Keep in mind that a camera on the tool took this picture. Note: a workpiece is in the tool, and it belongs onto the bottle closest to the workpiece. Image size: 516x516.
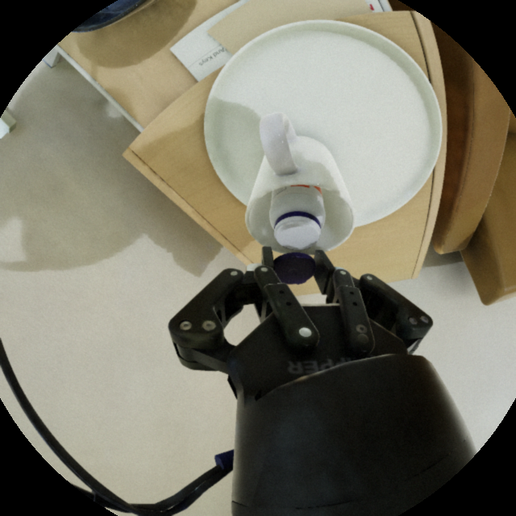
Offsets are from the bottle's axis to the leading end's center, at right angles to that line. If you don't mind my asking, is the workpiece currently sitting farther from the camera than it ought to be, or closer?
farther

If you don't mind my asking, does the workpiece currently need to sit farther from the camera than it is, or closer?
closer

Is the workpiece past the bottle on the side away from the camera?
Yes

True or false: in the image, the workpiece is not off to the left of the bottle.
False

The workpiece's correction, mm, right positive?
3.3 mm

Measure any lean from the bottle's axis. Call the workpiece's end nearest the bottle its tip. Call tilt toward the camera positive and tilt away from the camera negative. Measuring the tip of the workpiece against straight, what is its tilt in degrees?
-9°

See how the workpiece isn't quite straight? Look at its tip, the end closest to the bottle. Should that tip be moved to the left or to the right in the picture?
Right

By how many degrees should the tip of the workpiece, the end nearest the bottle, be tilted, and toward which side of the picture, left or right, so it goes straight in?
7° to the right
